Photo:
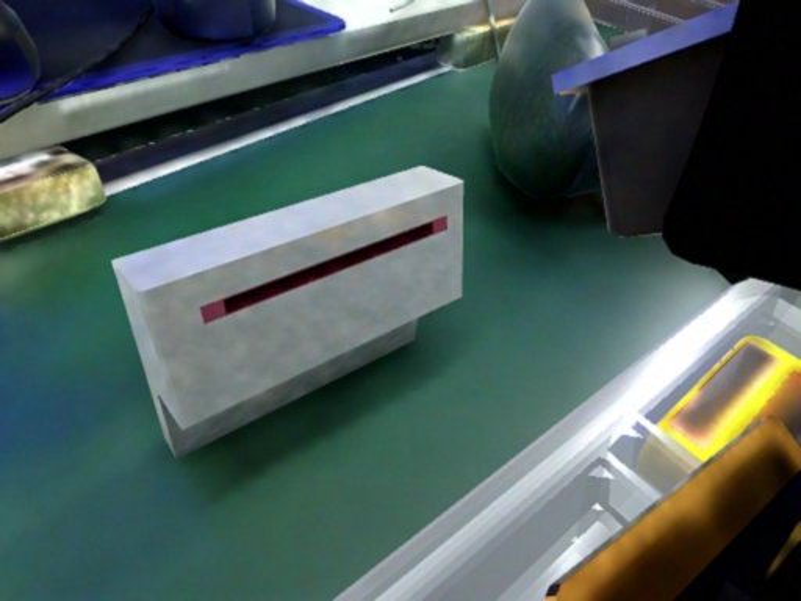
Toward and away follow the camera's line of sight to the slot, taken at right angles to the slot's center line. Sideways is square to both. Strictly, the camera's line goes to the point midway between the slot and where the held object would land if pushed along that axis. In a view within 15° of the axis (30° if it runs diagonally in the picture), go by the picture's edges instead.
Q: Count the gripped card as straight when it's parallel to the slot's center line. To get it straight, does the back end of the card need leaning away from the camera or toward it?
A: Toward the camera
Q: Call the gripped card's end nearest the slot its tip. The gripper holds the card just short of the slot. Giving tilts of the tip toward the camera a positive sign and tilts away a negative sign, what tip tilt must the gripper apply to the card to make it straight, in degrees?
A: -24°
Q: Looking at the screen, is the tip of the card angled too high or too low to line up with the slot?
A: Too high
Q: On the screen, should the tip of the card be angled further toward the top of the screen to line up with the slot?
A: No
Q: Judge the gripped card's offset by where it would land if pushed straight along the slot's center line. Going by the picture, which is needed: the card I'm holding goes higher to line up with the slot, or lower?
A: higher
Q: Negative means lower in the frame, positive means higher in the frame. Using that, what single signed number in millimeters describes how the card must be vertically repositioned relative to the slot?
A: +0.7 mm
